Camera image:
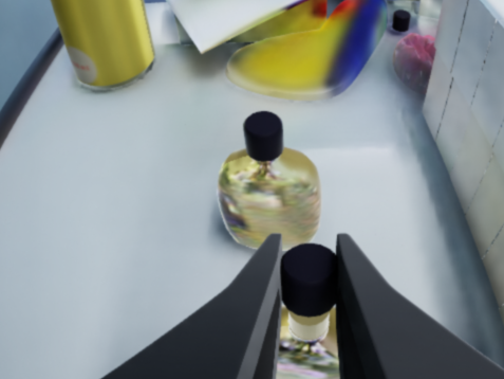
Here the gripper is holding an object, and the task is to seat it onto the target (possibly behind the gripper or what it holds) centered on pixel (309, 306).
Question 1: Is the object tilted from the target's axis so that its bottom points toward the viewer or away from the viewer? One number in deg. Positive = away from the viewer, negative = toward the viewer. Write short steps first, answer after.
Bottom at x=309, y=295
10 mm back along its center line: x=309, y=272
If it were straight, that would be at x=309, y=279
The difference has a component of 7.7 px away from the viewer
At about 3.46 px/mm, that's 7.7 / 3.46 = 2.2 mm
Its tail end leans asin(2.2 / 10) = 13° that way, so its bottom points toward the viewer
Answer: -13
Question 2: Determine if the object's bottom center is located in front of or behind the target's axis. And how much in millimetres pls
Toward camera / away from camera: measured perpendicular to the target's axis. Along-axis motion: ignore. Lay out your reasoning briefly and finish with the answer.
Bottom at x=309, y=295, target at x=309, y=306
Gap along the axis ≈ 3.2 mm
Pushed straight on, it lands at x=309, y=300
Its miss has a component of 6.2 px away from the viewer
Scale that way ≈ 3.26 px/mm
Offset = 6.2 / 3.26 = 1.9 mm
Answer: 1.9 mm behind
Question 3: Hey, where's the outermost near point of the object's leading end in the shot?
x=309, y=318
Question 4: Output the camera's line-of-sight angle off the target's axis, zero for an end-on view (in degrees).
23
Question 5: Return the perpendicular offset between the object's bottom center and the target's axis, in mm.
1.9
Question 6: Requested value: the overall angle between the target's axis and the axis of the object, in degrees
13
